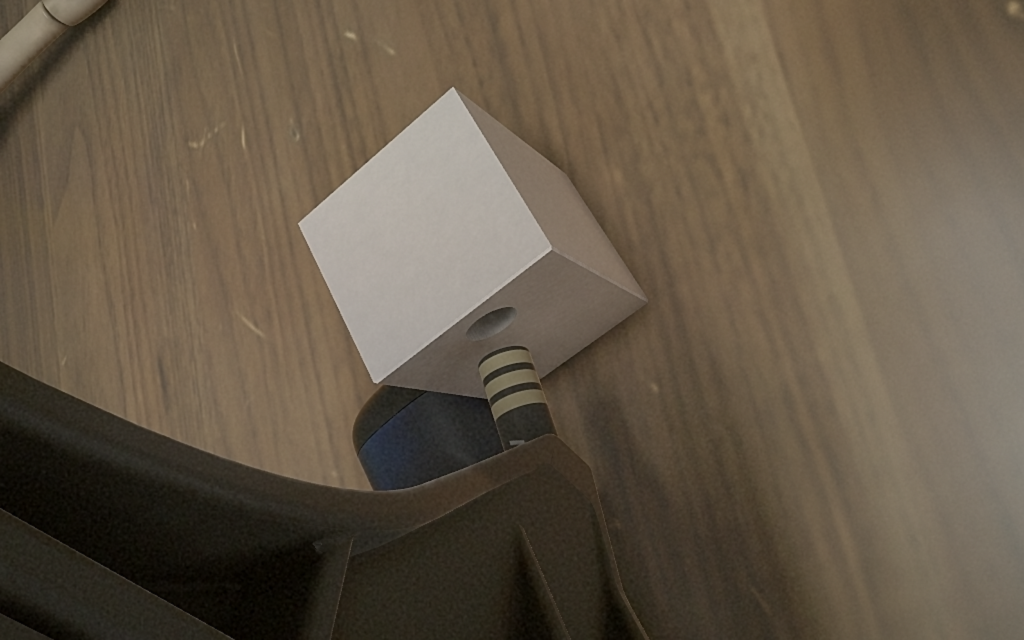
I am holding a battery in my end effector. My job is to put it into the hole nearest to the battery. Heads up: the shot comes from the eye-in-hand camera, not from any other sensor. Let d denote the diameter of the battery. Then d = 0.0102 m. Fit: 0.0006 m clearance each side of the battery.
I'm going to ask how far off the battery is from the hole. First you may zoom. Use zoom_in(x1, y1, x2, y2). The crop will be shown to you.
zoom_in(390, 250, 590, 450)
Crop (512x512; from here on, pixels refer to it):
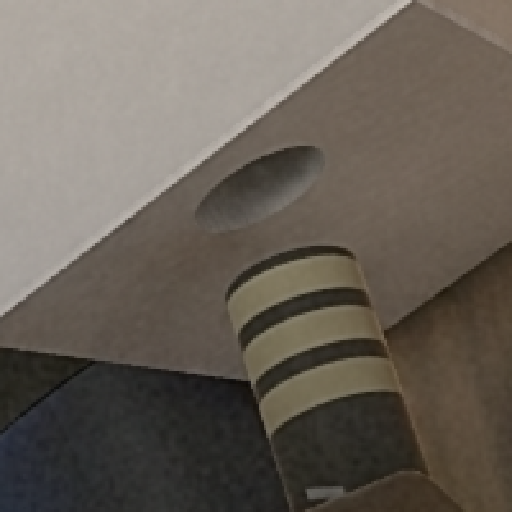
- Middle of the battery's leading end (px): (285, 263)
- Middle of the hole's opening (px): (260, 190)
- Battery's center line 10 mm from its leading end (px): (325, 385)
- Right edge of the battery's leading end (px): (350, 240)
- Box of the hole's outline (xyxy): [193, 145, 325, 232]
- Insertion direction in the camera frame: [-0.46, -0.81, 0.37]
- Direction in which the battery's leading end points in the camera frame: [-0.29, -0.87, 0.40]
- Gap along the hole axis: 7 mm
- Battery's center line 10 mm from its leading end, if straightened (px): (348, 376)
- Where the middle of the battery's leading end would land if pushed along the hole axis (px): (241, 182)
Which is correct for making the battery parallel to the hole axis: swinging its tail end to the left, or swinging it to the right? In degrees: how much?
Right, 10.1 degrees
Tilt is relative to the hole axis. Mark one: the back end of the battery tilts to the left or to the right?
left
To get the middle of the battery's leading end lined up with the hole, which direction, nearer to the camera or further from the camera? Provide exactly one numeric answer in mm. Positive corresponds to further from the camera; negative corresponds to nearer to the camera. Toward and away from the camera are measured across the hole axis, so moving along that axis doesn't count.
+3
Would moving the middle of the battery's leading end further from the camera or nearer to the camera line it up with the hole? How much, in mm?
Further, 3 mm
